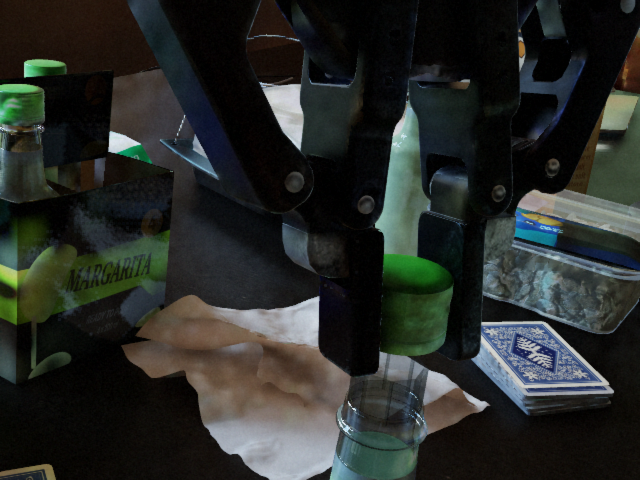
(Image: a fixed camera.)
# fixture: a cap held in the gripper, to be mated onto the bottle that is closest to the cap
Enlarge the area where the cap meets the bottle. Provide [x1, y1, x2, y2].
[300, 220, 500, 420]
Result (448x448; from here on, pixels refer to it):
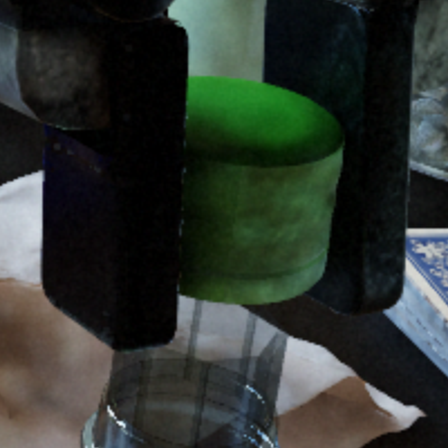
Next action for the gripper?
It's lined up and straight, so slide it straight on.
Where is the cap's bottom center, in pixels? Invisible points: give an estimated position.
[216, 251]
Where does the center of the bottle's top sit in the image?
[203, 323]
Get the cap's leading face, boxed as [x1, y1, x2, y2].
[110, 203, 324, 305]
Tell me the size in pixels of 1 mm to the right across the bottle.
8.3
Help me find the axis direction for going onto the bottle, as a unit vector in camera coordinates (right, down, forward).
[-0.11, 0.93, 0.36]
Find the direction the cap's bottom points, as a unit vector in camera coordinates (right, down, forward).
[-0.10, 0.93, 0.36]
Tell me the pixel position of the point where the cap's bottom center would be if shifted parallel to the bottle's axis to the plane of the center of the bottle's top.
[205, 323]
